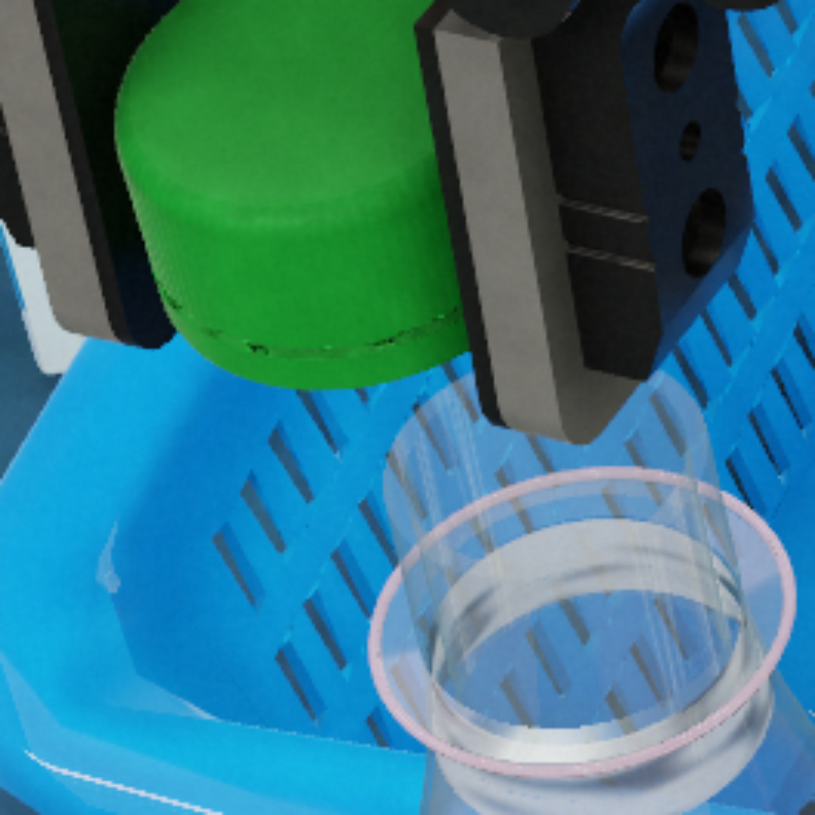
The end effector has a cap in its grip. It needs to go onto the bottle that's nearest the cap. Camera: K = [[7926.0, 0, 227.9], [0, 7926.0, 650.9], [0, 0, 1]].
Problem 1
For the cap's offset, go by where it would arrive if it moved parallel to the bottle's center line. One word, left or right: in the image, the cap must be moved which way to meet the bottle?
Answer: right

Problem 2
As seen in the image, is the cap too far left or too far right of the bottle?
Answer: Too far left

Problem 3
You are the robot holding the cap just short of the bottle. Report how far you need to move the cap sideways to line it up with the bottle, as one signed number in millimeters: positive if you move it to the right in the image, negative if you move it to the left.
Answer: +9 mm

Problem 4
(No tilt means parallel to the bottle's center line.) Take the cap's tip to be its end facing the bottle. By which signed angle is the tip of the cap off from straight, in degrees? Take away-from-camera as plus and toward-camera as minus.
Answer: +2°

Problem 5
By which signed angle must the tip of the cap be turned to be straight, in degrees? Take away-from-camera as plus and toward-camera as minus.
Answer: -2°

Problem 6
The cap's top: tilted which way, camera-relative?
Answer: Toward the camera.

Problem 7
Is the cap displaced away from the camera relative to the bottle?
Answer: No

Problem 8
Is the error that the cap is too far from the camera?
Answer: No

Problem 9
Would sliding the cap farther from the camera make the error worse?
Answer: No

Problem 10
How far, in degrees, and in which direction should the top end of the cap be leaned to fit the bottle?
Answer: 3° to the right

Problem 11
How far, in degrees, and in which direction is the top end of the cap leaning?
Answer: 3° to the left
